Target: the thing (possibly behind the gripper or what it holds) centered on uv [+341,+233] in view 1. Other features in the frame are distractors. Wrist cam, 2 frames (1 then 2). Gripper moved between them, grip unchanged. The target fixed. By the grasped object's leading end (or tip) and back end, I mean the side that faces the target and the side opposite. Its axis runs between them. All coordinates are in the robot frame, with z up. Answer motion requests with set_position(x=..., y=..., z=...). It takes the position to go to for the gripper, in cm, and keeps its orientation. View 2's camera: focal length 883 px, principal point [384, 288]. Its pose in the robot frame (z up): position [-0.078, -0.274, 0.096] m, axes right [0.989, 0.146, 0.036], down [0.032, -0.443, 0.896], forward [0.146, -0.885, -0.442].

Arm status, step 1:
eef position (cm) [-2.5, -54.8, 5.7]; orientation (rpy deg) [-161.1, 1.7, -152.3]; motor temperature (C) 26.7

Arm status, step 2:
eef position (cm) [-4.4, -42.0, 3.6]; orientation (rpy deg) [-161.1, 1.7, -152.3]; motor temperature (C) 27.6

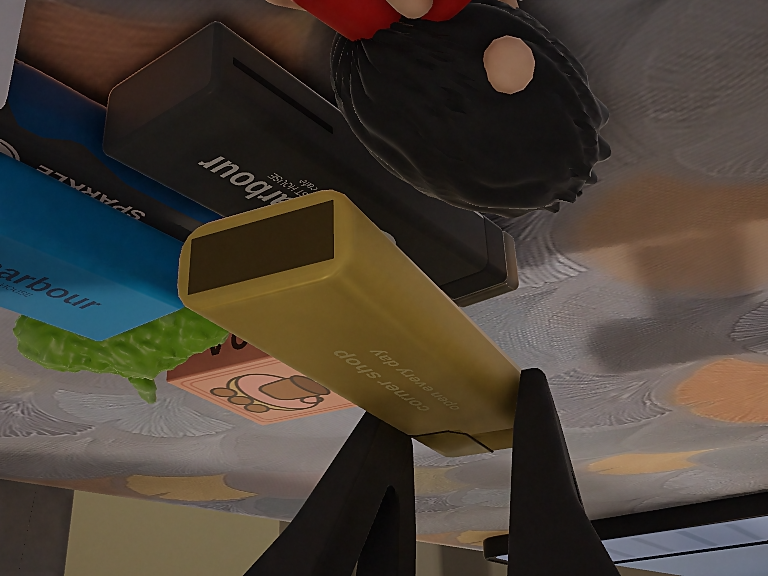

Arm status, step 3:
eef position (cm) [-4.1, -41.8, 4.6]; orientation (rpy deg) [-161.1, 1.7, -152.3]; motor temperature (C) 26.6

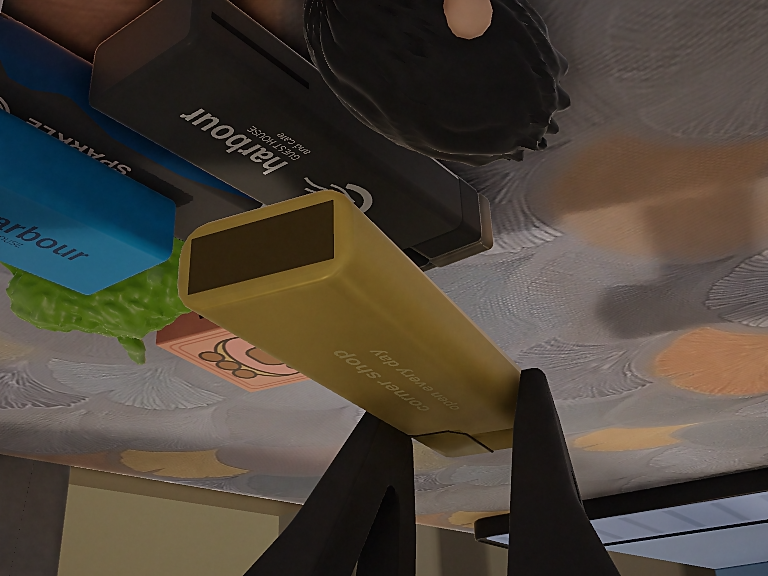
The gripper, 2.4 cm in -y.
set_position(x=-4.1, y=-44.2, z=4.6)

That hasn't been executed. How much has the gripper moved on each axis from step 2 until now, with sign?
[0.3, 0.2, 1.0]
